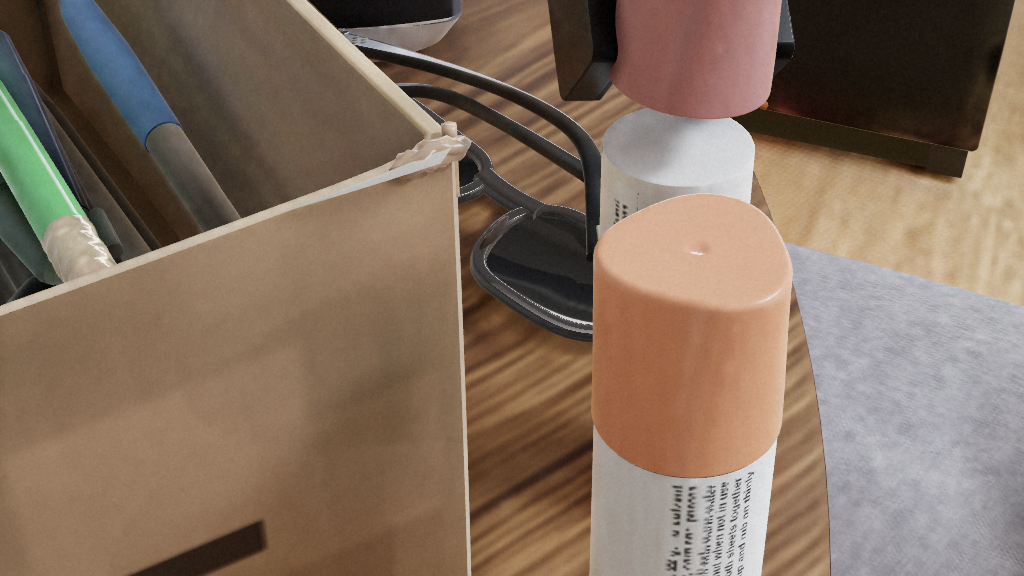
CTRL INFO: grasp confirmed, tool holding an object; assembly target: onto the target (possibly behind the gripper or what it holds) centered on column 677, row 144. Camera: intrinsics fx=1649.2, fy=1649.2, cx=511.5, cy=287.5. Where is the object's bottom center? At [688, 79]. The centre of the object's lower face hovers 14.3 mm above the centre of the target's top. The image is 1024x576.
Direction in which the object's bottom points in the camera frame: [-0.08, 0.82, 0.57]

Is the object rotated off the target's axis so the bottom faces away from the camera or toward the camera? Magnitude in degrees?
3 deg toward
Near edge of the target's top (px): [675, 186]
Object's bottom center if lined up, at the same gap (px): [682, 72]
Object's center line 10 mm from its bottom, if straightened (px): [692, 27]
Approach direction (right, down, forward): [0.01, 0.80, 0.60]
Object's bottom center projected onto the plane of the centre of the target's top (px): [684, 151]

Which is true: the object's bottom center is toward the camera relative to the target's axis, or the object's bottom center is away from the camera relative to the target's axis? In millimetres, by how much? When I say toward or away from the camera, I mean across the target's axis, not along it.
2 mm toward
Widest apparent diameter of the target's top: 154 px
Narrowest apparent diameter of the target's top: 81 px
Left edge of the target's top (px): [601, 140]

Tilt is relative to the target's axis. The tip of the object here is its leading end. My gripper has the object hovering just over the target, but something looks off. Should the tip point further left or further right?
Further right.

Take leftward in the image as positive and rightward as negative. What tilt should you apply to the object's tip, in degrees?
-5°
